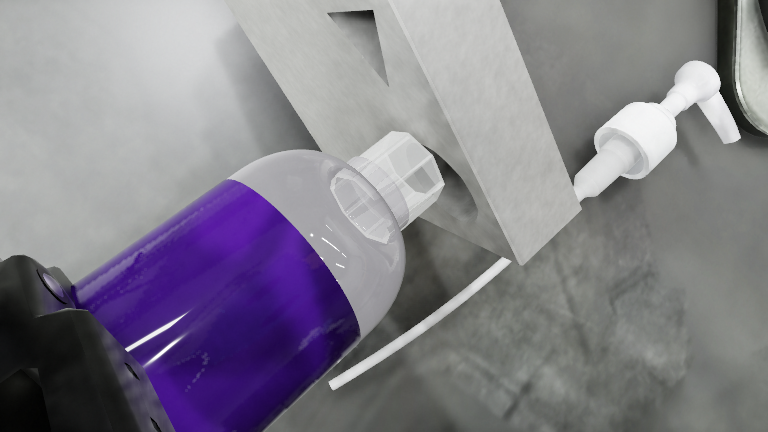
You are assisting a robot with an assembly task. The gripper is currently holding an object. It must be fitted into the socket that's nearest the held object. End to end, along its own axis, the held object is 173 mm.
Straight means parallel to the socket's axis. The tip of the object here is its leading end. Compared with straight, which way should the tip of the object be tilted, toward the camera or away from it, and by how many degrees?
Toward the camera, 10.7°
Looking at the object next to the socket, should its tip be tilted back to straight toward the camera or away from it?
Its tip should be tilted back toward the camera.
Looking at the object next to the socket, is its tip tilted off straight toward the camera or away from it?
Its tip is tilted off away from the camera.
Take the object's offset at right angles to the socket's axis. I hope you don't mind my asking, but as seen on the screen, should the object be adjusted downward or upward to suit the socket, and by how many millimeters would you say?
Downward, 8.3 mm
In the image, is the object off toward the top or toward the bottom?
Top
